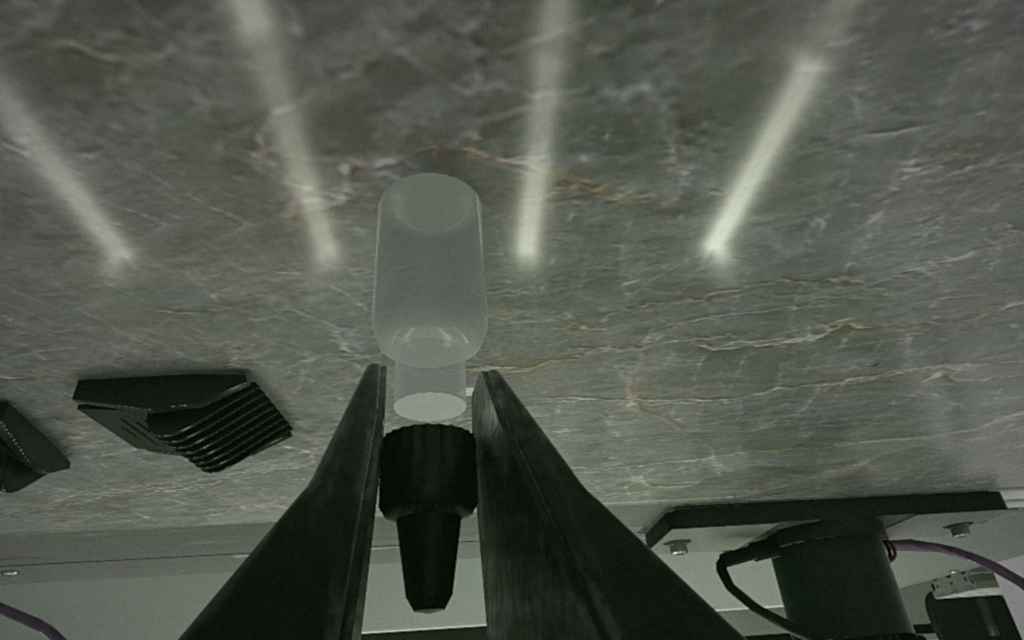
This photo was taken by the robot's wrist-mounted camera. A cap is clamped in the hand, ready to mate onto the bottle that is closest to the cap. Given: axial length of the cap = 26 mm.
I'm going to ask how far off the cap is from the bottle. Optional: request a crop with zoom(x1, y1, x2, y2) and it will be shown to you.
zoom(280, 330, 590, 640)
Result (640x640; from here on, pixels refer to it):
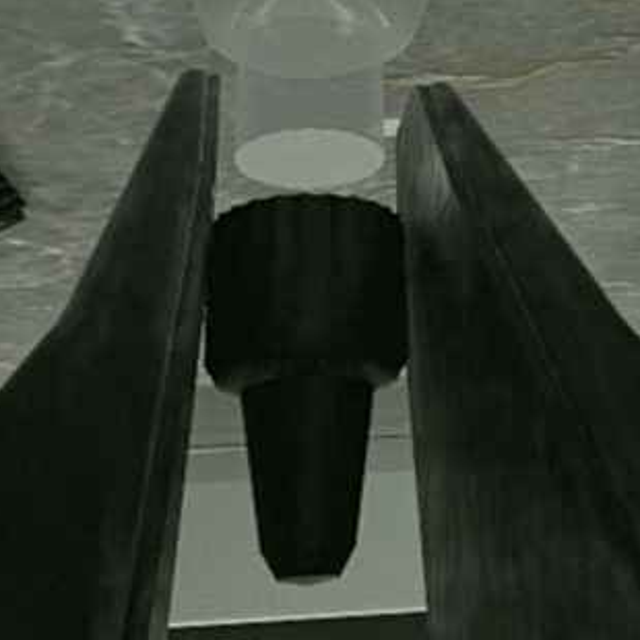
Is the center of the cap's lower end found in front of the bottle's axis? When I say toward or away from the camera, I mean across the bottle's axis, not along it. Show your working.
Leading end at (307, 226), bottle at (310, 160)
Gap along the axis ≈ 4.3 mm
Pushed straight on, it lands at (307, 176)
Its miss has a component of 16.0 px away from the viewer
Scale that way ≈ 4.96 px/mm
Offset = 16.0 / 4.96 = 3.2 mm
Final answer: No
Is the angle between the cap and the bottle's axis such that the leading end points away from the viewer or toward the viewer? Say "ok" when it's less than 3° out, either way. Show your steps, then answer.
Leading end at (307, 226)
20 mm back along its center line: (307, 495)
If it were straight, that would be at (305, 494)
The difference has a component of 1.1 px away from the viewer
At about 2.56 px/mm, that's 1.1 / 2.56 = 0.4 mm
Its tail end leans asin(0.4 / 20) = 1° that way, so its leading end points toward the viewer
Final answer: ok
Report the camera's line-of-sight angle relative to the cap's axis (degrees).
71°
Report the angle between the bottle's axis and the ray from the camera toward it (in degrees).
67°
